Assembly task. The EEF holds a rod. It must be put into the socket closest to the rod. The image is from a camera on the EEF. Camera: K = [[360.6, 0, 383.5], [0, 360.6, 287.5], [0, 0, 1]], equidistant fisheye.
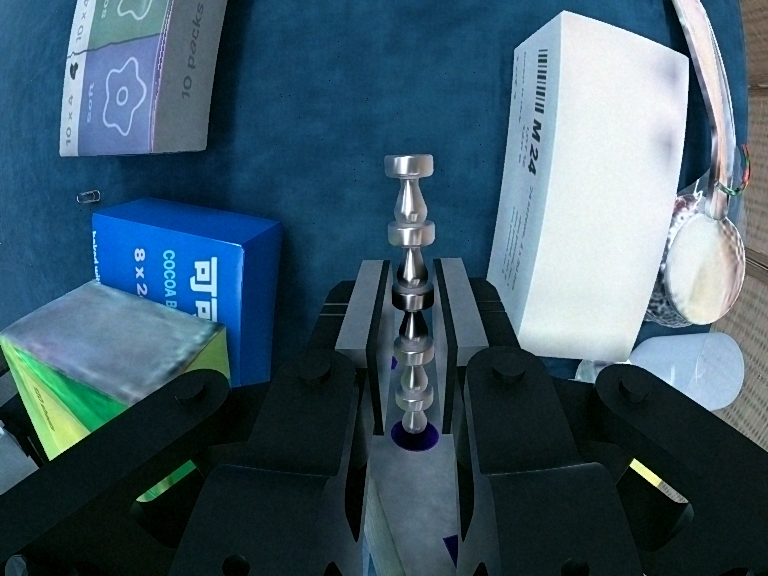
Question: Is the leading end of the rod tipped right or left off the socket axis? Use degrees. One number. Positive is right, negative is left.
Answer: 6
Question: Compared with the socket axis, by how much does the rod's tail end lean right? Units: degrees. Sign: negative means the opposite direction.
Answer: -6
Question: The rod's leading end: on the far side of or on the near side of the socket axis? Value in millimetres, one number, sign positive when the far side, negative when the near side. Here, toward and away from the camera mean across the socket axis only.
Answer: 0.5
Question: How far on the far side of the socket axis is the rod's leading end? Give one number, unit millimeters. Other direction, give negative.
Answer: 0.5
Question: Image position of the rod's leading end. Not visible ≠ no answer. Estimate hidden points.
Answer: (414, 427)
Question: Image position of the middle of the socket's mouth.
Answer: (414, 434)
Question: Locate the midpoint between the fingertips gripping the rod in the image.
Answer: (412, 307)
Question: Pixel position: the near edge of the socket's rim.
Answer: (412, 449)
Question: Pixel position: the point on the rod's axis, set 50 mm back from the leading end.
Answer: (412, 274)
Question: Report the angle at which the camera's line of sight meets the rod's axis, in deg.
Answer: 46 deg
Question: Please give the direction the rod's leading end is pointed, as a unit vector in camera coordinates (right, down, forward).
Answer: [0.05, 0.93, 0.36]
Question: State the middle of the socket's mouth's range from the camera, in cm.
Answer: 11.6 cm
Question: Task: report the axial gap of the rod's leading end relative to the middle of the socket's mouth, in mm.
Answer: 2.3 mm
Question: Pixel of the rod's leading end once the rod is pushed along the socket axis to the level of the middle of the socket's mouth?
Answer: (413, 433)
